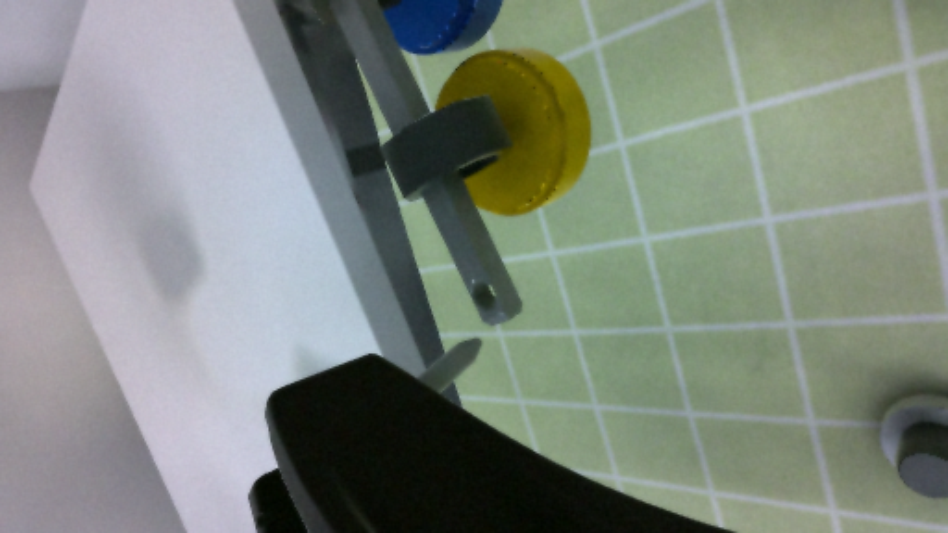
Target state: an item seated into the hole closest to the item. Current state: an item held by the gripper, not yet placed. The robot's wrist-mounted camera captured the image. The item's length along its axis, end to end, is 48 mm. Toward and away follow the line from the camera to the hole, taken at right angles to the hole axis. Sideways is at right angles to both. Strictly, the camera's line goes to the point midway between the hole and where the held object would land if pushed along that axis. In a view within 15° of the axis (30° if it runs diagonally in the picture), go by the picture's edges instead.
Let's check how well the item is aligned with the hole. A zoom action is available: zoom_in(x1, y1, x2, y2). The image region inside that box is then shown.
zoom_in(360, 190, 600, 430)
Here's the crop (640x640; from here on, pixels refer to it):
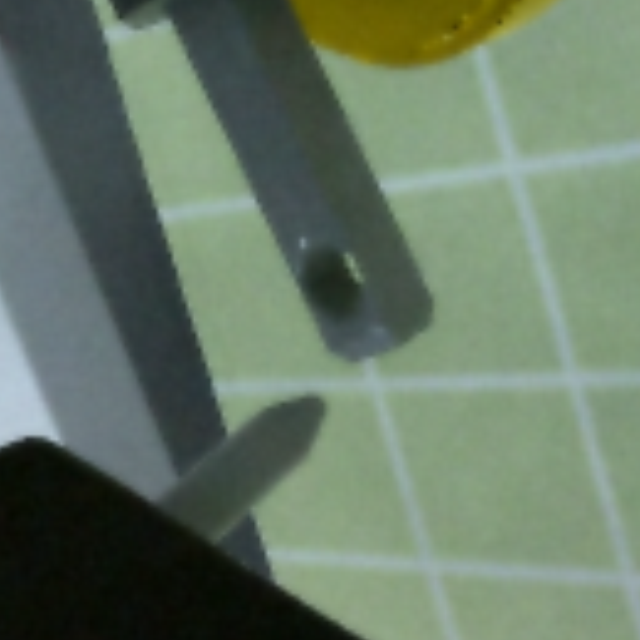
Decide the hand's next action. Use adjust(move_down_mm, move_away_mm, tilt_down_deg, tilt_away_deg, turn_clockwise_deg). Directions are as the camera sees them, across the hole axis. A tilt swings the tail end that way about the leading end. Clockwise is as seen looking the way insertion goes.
adjust(-8.4, 5.7, -6, 3, 0)
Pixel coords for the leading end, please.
(317, 403)
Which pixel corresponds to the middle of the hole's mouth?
(330, 282)
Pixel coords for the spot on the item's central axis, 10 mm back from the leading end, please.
(249, 464)
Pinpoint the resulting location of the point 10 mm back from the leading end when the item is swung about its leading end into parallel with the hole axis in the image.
(238, 456)
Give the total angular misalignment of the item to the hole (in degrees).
7
